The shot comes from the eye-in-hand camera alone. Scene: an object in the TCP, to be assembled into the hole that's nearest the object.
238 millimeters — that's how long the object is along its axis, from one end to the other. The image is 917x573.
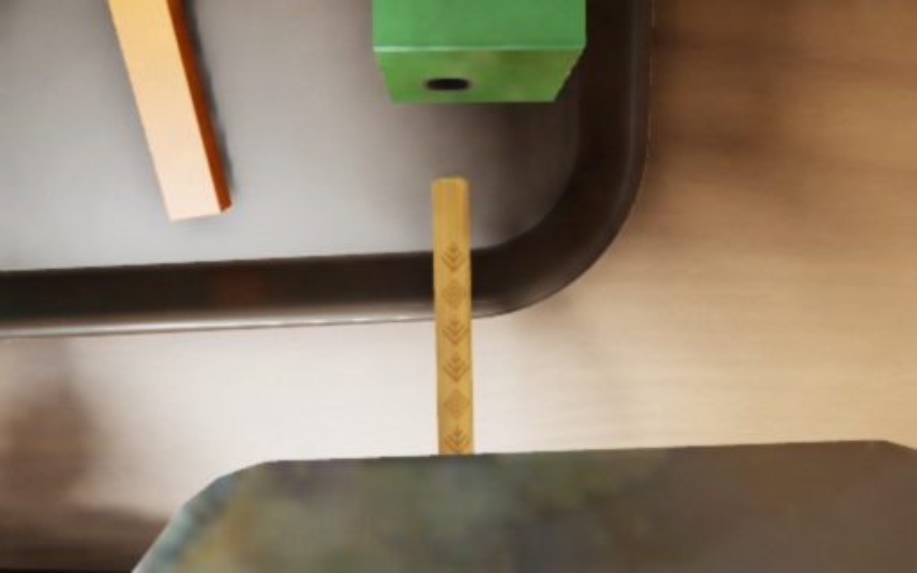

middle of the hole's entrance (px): (447, 84)
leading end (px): (450, 178)
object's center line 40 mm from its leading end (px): (454, 385)
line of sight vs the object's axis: 81.6 degrees
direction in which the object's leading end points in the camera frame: [-0.02, -1.00, 0.00]
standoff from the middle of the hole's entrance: 17.2 mm
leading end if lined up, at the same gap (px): (449, 176)
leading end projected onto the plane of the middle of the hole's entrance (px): (448, 89)

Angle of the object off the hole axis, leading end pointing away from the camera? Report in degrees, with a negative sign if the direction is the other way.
0.8

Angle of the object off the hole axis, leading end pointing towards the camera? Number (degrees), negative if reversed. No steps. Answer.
-0.8

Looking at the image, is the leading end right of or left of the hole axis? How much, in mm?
right, 0.2 mm

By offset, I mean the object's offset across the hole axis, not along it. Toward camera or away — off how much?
3.4 mm away from the camera.

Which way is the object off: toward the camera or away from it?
Away from the camera, 3.4 mm.
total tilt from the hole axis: 0.9 degrees
